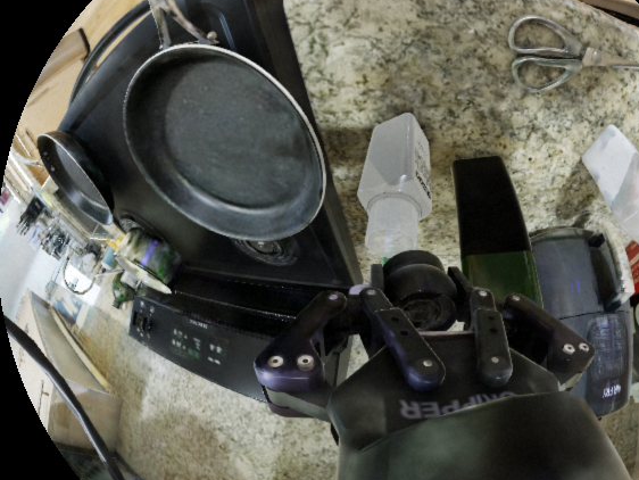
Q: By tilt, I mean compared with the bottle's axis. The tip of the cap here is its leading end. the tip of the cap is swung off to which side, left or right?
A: left
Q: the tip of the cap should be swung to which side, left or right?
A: right
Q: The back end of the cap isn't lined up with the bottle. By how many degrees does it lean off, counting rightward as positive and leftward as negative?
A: +9°
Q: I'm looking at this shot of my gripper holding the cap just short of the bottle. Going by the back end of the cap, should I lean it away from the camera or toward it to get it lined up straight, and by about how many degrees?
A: Away from the camera, 23°
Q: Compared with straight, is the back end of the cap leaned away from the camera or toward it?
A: Toward the camera
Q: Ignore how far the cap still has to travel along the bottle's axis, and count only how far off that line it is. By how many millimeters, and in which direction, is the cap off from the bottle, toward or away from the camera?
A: 3.5 mm toward the camera
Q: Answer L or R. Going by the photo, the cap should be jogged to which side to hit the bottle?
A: L
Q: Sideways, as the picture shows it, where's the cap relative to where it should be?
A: Too far right
